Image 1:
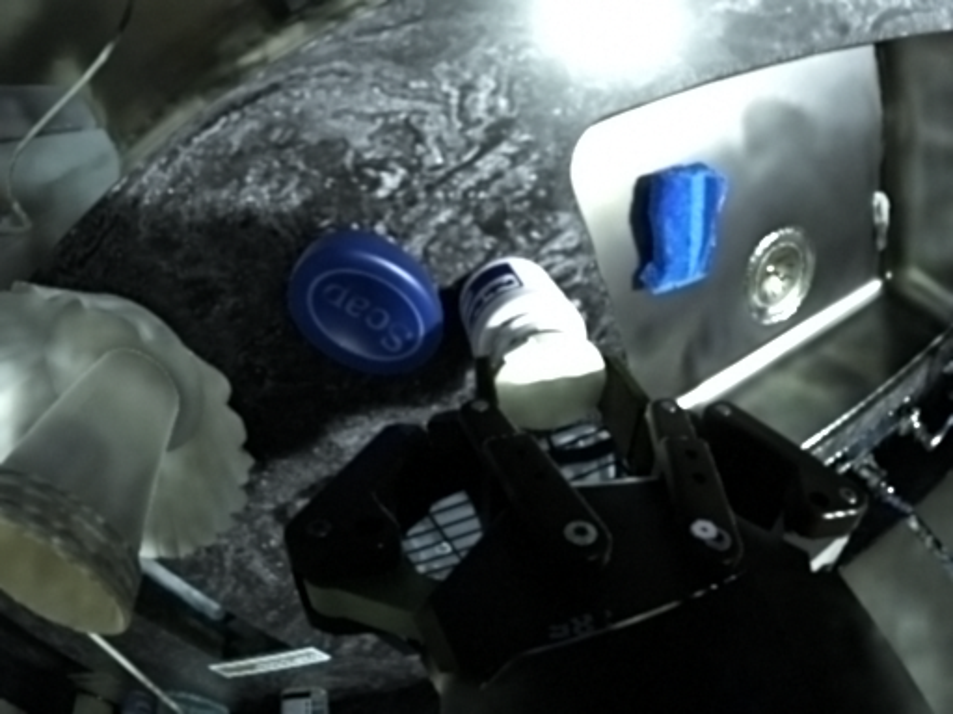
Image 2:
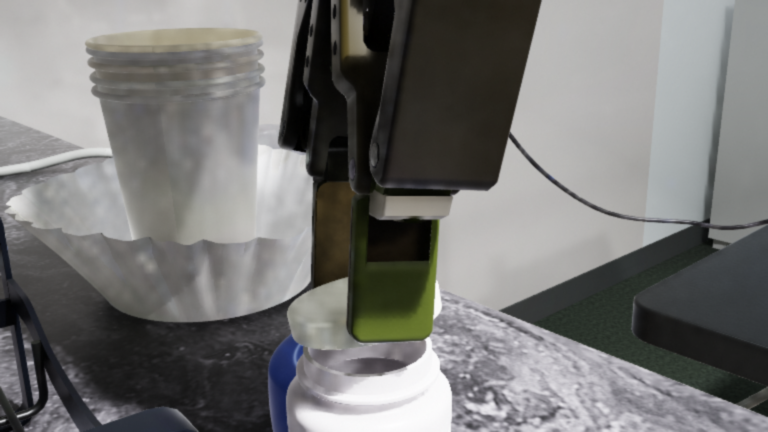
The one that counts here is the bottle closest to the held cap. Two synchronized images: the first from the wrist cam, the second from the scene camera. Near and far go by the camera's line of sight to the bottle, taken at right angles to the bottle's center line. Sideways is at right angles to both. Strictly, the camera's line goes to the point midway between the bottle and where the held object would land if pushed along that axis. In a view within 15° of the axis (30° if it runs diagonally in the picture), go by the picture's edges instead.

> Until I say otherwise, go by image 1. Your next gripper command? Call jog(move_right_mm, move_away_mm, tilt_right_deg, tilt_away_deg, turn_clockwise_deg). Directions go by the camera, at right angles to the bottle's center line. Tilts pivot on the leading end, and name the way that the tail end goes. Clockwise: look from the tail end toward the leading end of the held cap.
jog(0.4, 0.4, 11, -3, 0)
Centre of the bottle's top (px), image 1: [542, 366]
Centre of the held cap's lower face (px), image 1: [547, 377]
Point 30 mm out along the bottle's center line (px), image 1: [567, 413]
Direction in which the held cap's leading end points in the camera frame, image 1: [-0.03, -0.64, 0.77]
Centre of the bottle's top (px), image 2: [367, 345]
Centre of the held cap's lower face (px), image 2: [367, 319]
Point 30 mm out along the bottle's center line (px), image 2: [365, 246]
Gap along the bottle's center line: 8 mm
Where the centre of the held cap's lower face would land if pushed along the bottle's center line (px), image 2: [367, 344]
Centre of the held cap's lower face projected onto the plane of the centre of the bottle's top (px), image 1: [541, 366]
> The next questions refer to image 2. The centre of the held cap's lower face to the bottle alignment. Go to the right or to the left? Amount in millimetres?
0 mm
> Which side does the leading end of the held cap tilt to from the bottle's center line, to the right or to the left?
Right
